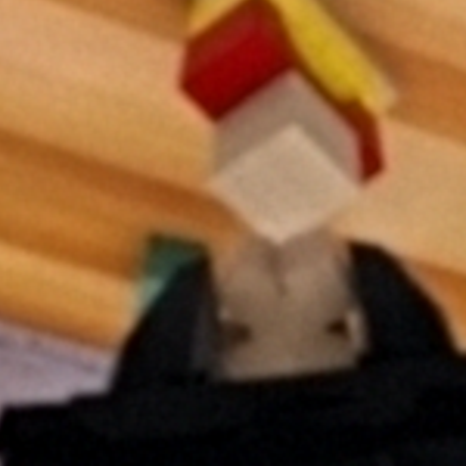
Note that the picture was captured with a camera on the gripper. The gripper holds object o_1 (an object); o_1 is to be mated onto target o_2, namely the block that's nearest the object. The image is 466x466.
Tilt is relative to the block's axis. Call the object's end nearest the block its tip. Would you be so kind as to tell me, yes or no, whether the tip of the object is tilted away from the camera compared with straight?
Yes
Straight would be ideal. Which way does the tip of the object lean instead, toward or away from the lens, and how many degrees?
Away from the lens, 26°
